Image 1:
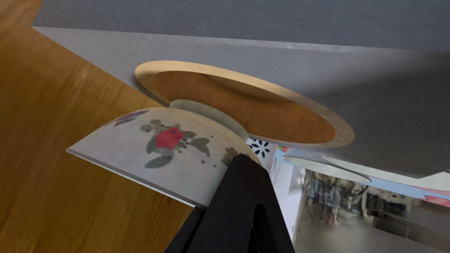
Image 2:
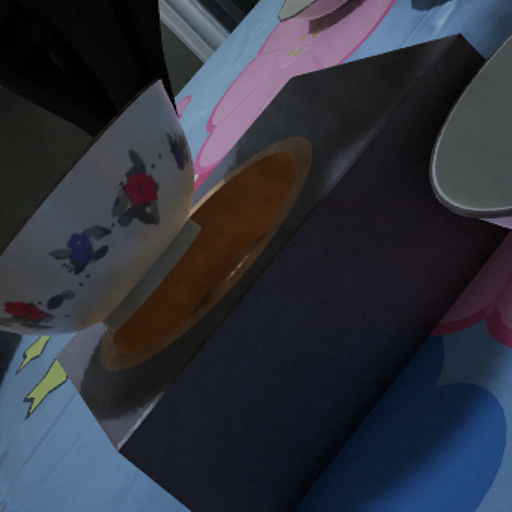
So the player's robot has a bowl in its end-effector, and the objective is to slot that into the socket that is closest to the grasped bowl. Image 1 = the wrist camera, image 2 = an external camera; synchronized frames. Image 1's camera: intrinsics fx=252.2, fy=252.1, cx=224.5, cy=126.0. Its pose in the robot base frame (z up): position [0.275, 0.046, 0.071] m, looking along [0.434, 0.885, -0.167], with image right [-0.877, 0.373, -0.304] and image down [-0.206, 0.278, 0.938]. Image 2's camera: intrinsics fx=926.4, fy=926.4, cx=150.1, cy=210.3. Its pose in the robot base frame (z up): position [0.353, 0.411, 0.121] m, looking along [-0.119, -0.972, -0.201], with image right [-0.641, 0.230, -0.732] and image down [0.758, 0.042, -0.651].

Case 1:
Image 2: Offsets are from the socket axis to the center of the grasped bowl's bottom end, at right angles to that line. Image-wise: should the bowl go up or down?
Up
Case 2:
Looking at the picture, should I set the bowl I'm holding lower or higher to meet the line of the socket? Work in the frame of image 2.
higher
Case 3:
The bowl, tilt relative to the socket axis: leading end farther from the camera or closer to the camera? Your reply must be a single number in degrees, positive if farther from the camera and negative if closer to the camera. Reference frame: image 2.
-11
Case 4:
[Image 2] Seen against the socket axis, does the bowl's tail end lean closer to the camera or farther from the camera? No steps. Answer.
Farther
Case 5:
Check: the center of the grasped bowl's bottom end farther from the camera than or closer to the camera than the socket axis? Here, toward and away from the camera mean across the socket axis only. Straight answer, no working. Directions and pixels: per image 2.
Closer
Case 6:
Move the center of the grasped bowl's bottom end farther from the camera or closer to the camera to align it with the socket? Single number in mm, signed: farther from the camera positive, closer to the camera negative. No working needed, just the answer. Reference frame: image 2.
+6.5
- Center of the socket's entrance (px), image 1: (239, 114)
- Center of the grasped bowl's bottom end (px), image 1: (208, 123)
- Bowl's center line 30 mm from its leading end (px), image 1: (181, 182)
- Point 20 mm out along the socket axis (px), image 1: (225, 158)
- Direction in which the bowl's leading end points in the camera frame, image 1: [0.37, -0.87, 0.33]
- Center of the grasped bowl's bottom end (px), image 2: (157, 279)
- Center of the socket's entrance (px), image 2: (201, 249)
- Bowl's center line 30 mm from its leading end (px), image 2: (78, 213)
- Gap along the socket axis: 5.8 mm
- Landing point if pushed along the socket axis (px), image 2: (171, 292)
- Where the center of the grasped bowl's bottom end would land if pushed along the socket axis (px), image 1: (212, 111)
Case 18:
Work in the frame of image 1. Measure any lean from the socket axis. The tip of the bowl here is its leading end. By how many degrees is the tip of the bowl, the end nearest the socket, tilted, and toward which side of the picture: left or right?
5° to the right
